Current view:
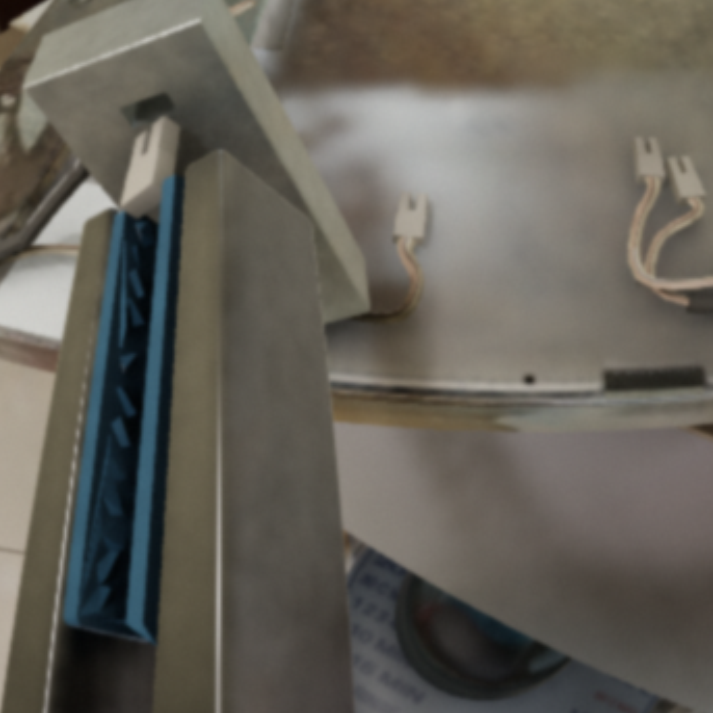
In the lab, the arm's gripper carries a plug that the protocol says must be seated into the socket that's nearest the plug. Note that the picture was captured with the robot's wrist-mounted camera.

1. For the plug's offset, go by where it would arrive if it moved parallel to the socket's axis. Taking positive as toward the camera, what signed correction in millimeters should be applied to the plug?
+1.9 mm
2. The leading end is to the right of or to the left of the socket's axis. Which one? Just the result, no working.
Right
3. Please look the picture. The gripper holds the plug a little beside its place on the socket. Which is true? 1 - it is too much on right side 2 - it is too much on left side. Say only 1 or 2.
1
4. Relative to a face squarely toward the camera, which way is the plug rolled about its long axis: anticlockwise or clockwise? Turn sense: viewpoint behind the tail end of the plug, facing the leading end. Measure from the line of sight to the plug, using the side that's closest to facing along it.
Clockwise
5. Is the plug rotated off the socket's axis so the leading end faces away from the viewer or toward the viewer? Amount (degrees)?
0°
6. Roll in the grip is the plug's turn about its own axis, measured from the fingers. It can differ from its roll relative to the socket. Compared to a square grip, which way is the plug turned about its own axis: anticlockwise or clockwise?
Anticlockwise
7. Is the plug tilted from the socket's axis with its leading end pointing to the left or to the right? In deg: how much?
Right, 1°
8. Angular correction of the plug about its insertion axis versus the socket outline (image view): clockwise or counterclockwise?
clockwise
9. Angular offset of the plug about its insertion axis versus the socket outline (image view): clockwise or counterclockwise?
counterclockwise
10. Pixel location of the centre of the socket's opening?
(149, 110)
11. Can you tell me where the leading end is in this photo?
(158, 132)
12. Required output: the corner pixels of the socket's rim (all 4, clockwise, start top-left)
(118, 108), (166, 91), (180, 113), (132, 128)
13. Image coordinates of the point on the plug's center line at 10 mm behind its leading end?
(148, 184)
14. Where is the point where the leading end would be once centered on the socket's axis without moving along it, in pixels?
(147, 120)
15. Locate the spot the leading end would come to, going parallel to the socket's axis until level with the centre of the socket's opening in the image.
(159, 122)
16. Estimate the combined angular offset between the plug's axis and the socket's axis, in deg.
1°
